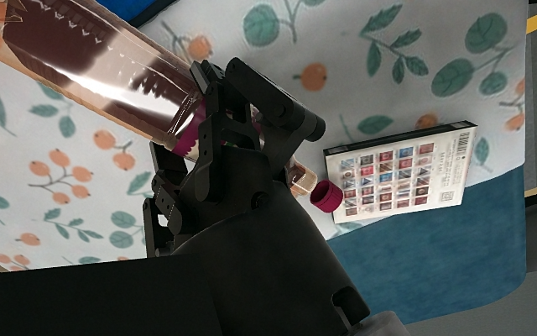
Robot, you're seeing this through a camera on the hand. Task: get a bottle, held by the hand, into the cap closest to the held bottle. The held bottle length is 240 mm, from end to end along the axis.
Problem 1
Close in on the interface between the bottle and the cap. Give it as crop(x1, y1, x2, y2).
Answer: crop(270, 140, 370, 240)
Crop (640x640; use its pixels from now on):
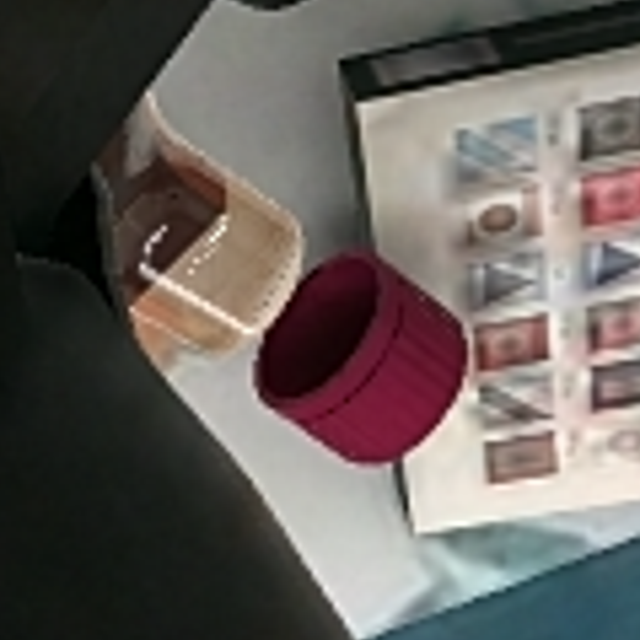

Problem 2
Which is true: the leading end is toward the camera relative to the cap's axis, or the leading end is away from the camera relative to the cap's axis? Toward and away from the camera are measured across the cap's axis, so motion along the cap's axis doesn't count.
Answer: toward

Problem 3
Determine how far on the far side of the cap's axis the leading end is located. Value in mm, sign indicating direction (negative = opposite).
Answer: -8.7

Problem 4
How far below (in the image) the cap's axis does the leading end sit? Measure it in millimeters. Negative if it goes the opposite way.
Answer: +0.6

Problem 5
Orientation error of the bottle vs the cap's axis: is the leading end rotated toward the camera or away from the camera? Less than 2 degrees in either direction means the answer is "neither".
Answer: away

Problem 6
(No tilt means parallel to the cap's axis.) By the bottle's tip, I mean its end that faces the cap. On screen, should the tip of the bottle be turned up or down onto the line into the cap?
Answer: down
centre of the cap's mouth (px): x=318, y=328
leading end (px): x=242, y=280
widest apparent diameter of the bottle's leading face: 164 px
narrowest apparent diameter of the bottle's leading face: 93 px
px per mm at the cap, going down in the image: 6.1
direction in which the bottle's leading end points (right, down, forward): [0.79, 0.45, 0.41]
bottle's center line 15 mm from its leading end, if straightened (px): x=168, y=229
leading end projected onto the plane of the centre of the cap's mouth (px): x=339, y=347
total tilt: 9 degrees
